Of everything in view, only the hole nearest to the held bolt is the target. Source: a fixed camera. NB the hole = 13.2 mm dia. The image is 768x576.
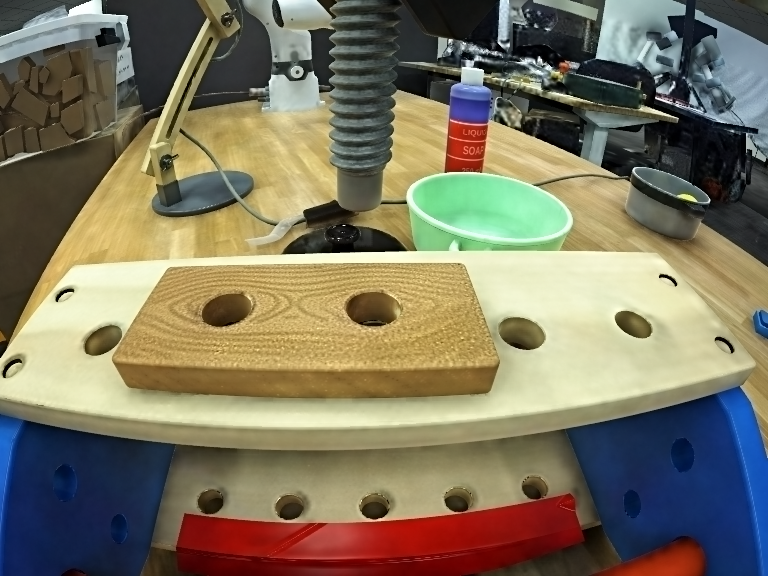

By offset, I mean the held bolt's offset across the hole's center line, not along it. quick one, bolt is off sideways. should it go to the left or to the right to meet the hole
to the right
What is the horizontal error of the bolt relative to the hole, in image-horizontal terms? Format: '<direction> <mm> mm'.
left 2.9 mm
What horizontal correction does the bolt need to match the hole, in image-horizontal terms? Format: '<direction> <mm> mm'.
right 2.9 mm
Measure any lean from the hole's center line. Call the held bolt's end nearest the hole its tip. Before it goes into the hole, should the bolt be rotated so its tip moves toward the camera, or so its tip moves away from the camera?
It should be rotated so its tip moves toward the camera.
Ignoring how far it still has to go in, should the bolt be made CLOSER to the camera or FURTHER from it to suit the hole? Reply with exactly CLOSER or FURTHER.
FURTHER
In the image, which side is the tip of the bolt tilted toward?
Left
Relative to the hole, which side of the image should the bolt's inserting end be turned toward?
Right
